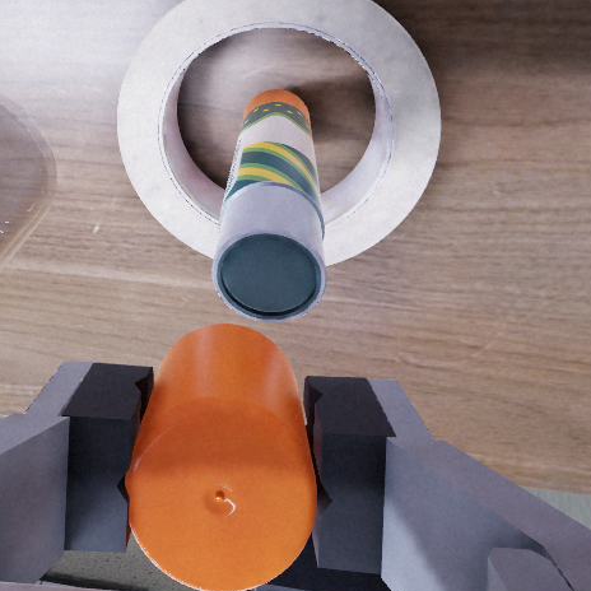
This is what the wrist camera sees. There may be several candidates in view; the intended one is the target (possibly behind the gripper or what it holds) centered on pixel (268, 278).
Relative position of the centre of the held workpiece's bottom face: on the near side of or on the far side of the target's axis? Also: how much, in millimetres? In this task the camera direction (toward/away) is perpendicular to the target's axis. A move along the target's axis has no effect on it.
12.2 mm to the far side
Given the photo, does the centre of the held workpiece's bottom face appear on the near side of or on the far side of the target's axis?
far side
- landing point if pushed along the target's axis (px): (235, 319)
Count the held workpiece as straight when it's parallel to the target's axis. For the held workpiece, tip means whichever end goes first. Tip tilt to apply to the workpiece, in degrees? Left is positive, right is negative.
-3°
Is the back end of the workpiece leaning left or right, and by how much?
Right, 3°
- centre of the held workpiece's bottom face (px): (225, 394)
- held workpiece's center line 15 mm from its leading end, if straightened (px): (214, 480)
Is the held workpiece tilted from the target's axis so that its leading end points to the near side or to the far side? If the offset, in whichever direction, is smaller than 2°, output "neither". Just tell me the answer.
far side
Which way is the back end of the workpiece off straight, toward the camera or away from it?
Toward the camera, by 20°.
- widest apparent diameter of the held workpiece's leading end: 145 px
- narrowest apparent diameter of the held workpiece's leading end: 141 px
